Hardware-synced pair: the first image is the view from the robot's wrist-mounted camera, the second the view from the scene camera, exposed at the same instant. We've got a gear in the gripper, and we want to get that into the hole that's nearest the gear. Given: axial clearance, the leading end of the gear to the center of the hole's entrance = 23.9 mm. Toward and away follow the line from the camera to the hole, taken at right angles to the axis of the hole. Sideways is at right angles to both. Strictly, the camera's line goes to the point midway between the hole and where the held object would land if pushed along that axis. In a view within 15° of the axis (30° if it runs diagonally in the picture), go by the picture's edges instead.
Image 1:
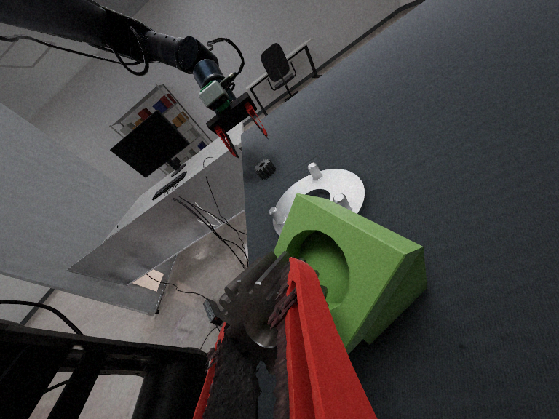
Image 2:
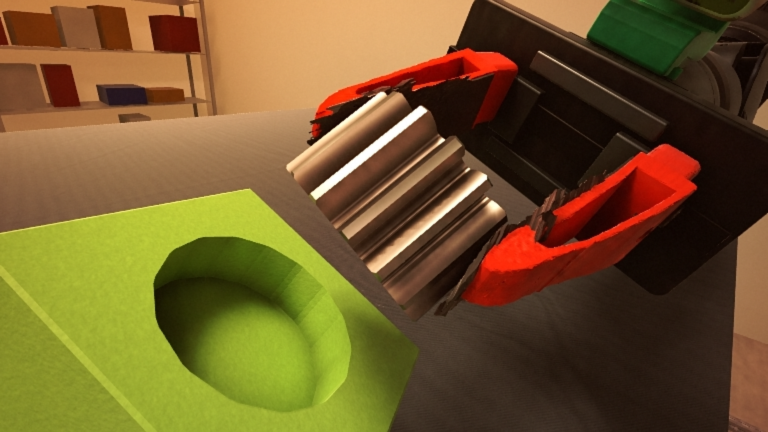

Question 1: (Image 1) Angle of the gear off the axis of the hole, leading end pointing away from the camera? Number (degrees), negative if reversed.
11
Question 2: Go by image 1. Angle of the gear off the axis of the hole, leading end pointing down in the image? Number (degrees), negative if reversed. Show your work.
Leading end at [286, 288]
20 mm back along its center line: [267, 319]
If it were straight, that would be at [254, 299]
The difference has a component of 22.4 px down in the image
At about 2.66 px/mm, that's 22.4 / 2.66 = 8.4 mm
Its tail end leans asin(8.4 / 20) = 25° that way, so its leading end points up in the image
Answer: -25
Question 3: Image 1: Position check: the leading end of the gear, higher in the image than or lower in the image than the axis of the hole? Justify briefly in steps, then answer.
Leading end at [286, 288], hole at [312, 268]
Gap along the axis ≈ 23.9 mm
Pushed straight in, it lands at [314, 279]
Its miss has a component of 11.0 px down in the image
Scale that way ≈ 1.79 px/mm
Offset = 11.0 / 1.79 = 6.1 mm
Answer: Lower
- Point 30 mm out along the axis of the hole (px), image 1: [275, 278]
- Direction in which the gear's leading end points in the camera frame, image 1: [0.43, -0.24, 0.87]
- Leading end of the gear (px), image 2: [349, 245]
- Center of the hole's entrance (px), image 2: [266, 310]
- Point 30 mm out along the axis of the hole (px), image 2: [343, 214]
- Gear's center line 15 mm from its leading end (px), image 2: [402, 201]
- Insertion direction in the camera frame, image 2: [-0.62, 0.72, 0.32]
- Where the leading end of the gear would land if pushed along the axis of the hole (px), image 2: [290, 315]
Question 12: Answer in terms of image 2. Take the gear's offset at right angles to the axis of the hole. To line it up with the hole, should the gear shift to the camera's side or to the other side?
the camera's side
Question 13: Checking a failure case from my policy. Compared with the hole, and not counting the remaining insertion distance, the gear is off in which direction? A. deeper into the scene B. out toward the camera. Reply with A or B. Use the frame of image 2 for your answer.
A
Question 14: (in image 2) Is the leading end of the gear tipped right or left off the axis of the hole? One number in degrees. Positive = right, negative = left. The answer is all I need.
-11
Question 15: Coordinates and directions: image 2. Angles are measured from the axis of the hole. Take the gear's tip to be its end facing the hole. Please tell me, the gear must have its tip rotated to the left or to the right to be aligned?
To the right.
